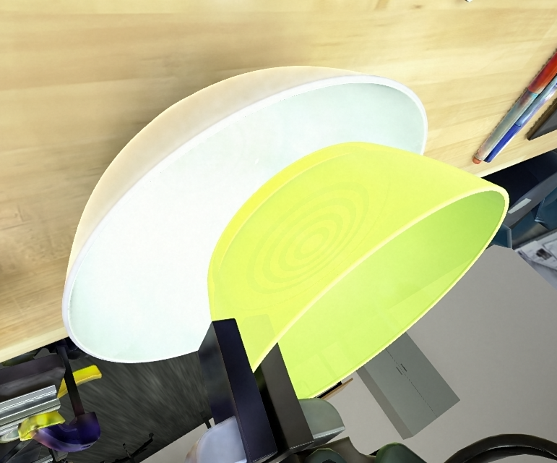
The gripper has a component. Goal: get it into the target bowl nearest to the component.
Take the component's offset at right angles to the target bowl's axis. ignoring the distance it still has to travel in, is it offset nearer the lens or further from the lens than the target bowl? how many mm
nearer the lens, 11.9 mm

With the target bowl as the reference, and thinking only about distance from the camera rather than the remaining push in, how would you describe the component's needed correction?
Further from the camera

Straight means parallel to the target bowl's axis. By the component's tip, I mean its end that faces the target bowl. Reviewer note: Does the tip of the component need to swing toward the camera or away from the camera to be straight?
The tip needs to swing 5° toward the camera.

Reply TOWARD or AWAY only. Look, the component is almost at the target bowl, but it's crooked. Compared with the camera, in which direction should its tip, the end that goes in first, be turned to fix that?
TOWARD

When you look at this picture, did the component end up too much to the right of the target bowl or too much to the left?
right

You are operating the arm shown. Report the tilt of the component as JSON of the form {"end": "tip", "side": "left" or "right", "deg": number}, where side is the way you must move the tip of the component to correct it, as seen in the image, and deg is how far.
{"end": "tip", "side": "right", "deg": 3}
